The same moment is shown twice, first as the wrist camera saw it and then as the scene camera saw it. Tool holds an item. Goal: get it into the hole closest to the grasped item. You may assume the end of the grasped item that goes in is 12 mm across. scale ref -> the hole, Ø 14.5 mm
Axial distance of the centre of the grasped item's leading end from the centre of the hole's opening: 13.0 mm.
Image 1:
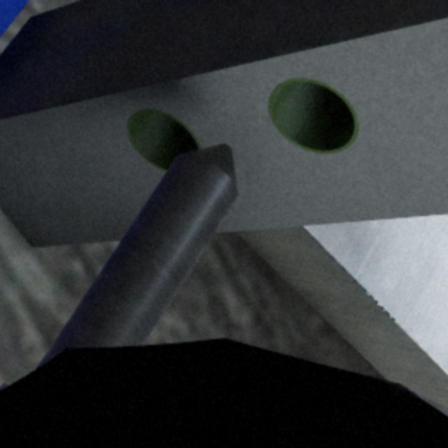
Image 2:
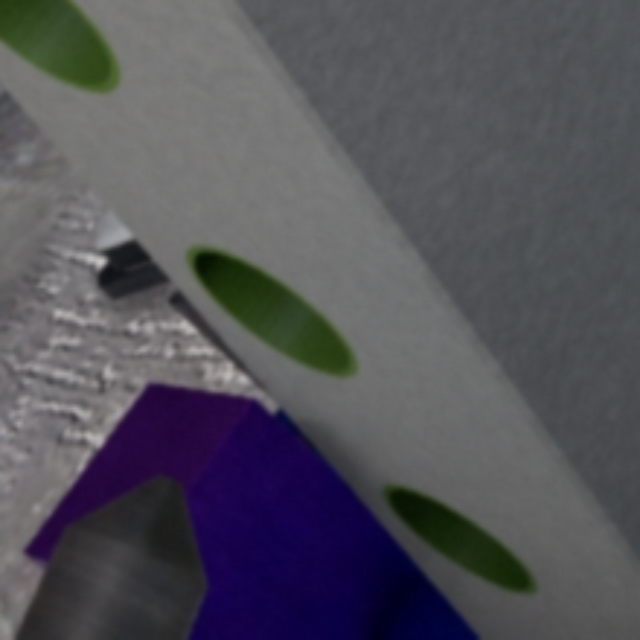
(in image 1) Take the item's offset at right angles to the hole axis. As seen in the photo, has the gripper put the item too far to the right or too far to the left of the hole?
It has put it too far to the left.
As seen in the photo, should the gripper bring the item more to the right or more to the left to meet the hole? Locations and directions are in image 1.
It should bring it more to the right.
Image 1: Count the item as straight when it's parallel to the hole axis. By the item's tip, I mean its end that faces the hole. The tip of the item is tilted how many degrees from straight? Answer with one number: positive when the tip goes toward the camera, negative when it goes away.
+13°
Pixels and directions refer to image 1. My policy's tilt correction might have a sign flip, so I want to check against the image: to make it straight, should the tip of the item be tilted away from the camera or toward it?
The tip should be tilted away from the camera.
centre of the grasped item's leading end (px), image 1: (226, 147)
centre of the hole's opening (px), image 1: (312, 117)
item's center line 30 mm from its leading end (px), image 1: (129, 296)
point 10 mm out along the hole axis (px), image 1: (287, 158)
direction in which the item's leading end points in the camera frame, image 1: [0.54, -0.83, 0.17]
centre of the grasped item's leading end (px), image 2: (169, 480)
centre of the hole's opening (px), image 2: (271, 312)
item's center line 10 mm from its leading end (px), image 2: (116, 603)
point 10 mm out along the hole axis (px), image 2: (194, 418)
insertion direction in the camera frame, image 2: [0.54, -0.73, 0.42]
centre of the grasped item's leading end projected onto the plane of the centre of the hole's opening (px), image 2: (264, 348)
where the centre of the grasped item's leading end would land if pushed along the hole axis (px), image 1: (260, 94)
